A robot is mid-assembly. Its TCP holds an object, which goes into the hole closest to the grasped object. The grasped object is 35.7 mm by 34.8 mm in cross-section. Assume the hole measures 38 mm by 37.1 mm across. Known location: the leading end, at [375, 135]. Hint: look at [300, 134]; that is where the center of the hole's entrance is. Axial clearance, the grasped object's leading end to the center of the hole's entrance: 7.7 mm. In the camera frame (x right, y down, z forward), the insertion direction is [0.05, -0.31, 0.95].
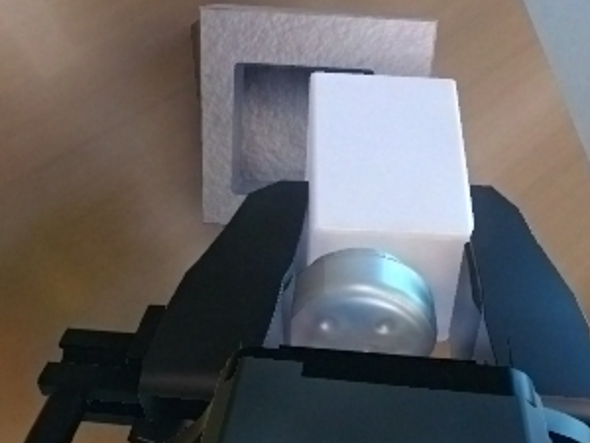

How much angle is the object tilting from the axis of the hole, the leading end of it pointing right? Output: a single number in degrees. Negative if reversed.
0
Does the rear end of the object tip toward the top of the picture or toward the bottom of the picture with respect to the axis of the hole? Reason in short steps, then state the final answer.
Leading end at [375, 135]
50 mm back along its center line: [379, 274]
If it were straight, that would be at [381, 202]
The difference has a component of 77.0 px toward the bottom of the picture
At about 5.02 px/mm, that's 77.0 / 5.02 = 15.3 mm
Its rear end leans asin(15.3 / 50) = 18° that way, so its leading end points toward the top of the picture
So: down
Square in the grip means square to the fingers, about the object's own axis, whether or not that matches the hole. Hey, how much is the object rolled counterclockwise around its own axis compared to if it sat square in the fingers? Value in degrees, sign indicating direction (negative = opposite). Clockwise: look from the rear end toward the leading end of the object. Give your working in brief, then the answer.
Across its leading end, its midline runs from [306, 131] to [444, 139]
Square in the fingers, that would run from [306, 133] to [445, 137]
So it's rolled about 2° clockwise
So: -2
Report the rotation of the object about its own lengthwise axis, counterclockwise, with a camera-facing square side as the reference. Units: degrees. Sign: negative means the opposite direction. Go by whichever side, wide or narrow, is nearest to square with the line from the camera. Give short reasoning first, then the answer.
Across its leading end, its midline runs from [306, 131] to [444, 139]
Square to the camera, that would run from [306, 137] to [445, 133]
So it's rolled about 6° clockwise
So: -6
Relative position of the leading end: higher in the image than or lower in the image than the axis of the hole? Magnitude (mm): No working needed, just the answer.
1.9 mm higher
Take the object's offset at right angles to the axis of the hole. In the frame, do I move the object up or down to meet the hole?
down
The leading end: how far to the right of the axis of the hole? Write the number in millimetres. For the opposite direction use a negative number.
20.3
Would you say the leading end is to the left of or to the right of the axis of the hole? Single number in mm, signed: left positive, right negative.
-20.3
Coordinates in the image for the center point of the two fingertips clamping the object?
[380, 220]
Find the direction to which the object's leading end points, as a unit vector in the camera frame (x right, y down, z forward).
[0.05, -0.58, 0.81]
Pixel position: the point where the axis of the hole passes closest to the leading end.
[297, 141]
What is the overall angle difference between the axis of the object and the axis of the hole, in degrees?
18
